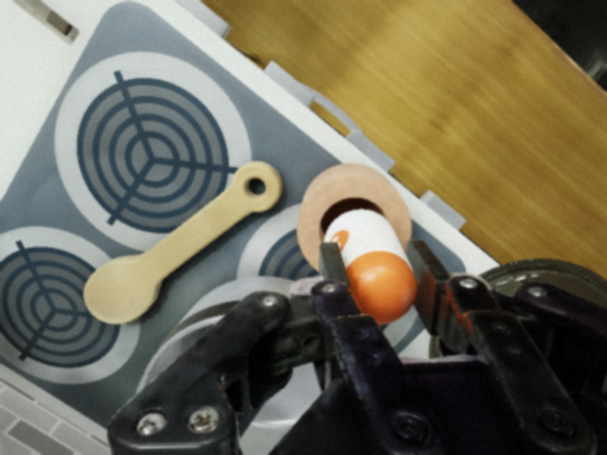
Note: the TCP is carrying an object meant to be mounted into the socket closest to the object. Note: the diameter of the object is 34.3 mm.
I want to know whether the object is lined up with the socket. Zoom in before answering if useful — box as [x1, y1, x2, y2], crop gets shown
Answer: [290, 180, 450, 340]
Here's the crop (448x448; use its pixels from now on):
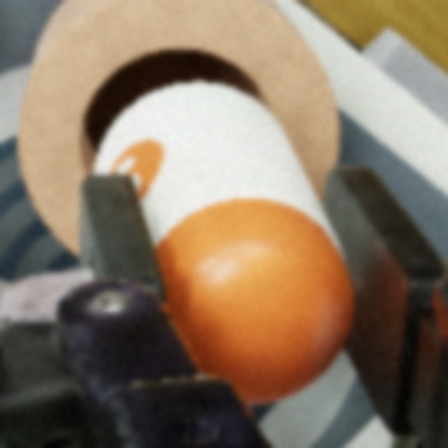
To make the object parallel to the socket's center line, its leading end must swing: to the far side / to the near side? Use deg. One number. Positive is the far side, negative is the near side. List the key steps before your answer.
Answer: If it were straight, the object would be seen about 20° from end-on
It's seen about 23° from end-on
Its tail end leans 23 - 20 = 3° to the far side, so its leading end points to the near side
Answer: 3
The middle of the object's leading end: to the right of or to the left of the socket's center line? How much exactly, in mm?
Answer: Right, 1.4 mm
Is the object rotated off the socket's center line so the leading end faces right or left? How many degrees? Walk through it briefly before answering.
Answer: Leading end at (191, 172)
50 mm back along its center line: (249, 308)
If it were straight, that would be at (217, 295)
The difference has a component of 28.5 px right
At about 7.57 px/mm, that's 28.5 / 7.57 = 3.8 mm
Its tail end leans asin(3.8 / 50) = 4° that way, so its leading end points left
Answer: Left, 4°
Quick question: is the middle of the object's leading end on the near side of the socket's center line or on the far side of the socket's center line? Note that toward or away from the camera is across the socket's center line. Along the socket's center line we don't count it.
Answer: Far side
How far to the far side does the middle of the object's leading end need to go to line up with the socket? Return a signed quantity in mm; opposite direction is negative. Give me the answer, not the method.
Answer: -3.2
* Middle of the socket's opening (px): (177, 143)
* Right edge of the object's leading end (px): (286, 151)
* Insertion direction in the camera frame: [0.06, -0.29, 0.95]
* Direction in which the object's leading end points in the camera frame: [-0.03, -0.33, 0.94]
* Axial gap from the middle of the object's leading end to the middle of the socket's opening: 7.7 mm
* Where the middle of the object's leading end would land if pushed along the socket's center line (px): (188, 158)
